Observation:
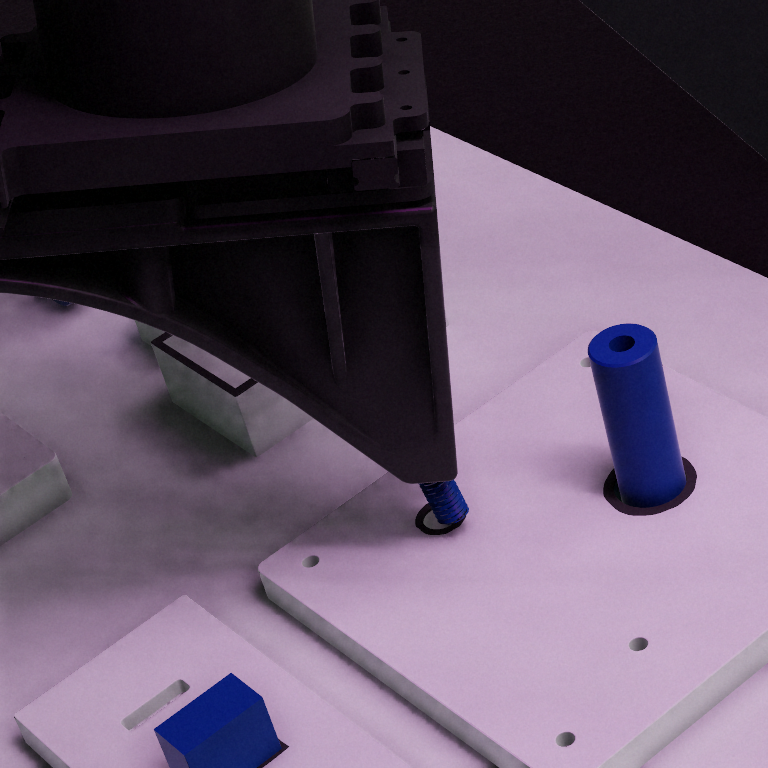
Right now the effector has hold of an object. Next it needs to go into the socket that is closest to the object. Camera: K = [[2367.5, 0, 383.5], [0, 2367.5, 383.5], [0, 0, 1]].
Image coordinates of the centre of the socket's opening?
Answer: [440, 516]

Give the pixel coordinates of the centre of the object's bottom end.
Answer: [453, 515]

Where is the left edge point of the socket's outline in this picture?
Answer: [422, 522]

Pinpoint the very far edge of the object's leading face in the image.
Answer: [451, 507]

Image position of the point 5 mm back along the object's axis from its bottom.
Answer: [445, 498]

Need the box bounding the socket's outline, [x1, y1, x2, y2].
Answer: [422, 504, 458, 529]

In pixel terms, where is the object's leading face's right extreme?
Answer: [469, 508]

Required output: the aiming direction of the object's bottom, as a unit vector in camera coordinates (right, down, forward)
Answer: [0.41, 0.80, 0.44]

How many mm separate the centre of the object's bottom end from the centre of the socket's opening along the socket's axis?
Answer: 4.0 mm

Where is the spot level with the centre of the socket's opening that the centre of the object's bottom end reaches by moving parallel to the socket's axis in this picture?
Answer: [457, 528]

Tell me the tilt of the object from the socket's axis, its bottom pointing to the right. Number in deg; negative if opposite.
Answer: +10

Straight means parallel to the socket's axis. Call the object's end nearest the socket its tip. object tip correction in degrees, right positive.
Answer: -10

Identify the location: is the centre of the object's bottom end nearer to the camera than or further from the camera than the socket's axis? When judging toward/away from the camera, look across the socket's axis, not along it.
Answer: Nearer

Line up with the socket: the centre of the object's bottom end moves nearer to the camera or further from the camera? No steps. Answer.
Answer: Further

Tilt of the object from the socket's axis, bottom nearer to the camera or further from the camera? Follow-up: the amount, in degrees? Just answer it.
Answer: 10 deg nearer

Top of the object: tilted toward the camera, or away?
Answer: Away
